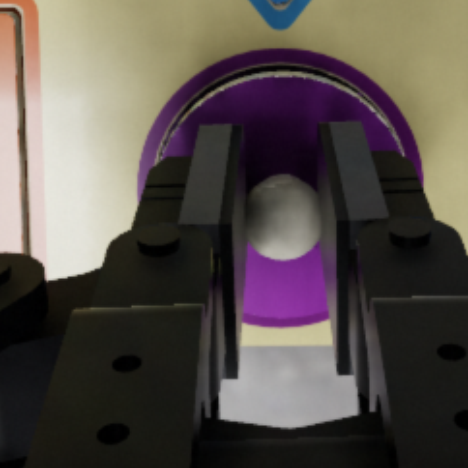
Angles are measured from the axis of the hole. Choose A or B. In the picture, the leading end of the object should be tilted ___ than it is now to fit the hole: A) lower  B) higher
A
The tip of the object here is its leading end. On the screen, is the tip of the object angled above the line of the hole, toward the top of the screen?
Yes
